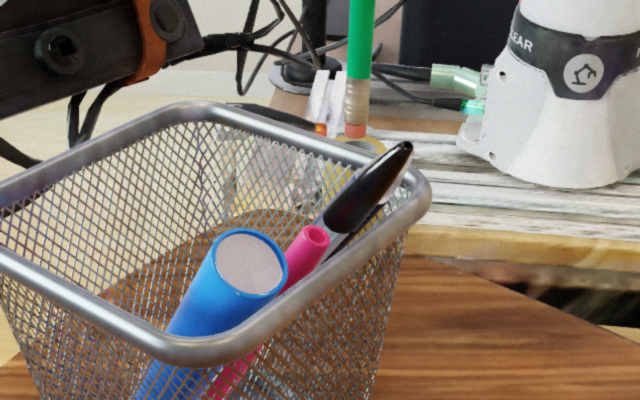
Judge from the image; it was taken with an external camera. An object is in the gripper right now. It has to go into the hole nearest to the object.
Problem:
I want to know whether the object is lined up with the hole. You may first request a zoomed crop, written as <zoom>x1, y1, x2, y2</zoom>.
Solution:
<zoom>280, 60, 400, 180</zoom>
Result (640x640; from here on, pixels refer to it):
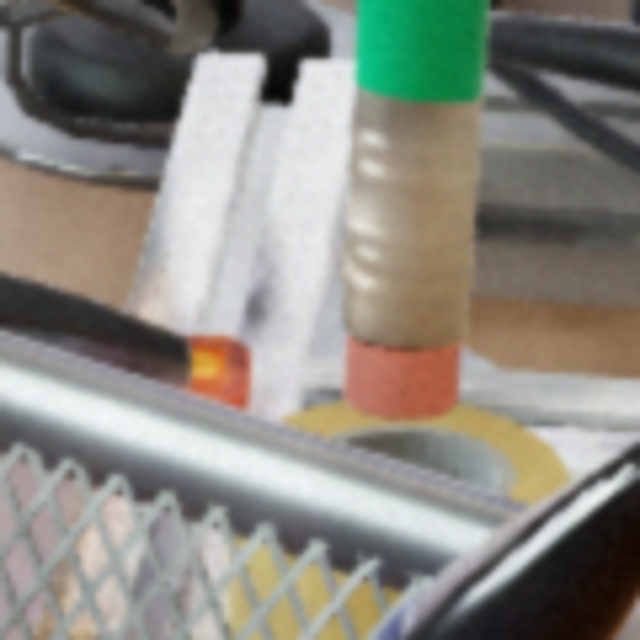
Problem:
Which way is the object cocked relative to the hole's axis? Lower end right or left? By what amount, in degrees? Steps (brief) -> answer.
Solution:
Lower end at (399, 407)
30 mm back along its center line: (425, 25)
If it were straight, that would be at (409, 38)
The difference has a component of 15.9 px right
At about 13.91 px/mm, that's 15.9 / 13.91 = 1.1 mm
Its rear end leans asin(1.1 / 30) = 2° that way, so its lower end points left
Final answer: left, 2 degrees
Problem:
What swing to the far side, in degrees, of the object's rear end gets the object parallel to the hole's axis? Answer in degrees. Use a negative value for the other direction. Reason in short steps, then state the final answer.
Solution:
Lower end at (399, 407)
30 mm back along its center line: (425, 25)
If it were straight, that would be at (409, 38)
The difference has a component of 14.6 px to the far side
At about 5.63 px/mm, that's 14.6 / 5.63 = 2.6 mm
Its rear end leans asin(2.6 / 30) = 5° that way, so its lower end points to the near side
Final answer: -5
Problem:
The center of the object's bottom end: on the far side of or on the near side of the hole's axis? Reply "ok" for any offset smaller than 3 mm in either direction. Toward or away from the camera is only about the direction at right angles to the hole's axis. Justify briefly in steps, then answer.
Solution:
Lower end at (399, 407), hole at (398, 478)
Gap along the axis ≈ 6.1 mm
Pushed straight in, it lands at (397, 478)
Its miss has a component of 0.9 px to the near side
Scale that way ≈ 6.4 px/mm
Offset = 0.9 / 6.4 = 0.1 mm
Final answer: ok
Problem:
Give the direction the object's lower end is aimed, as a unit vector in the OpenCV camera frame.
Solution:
[-0.04, 0.89, 0.46]
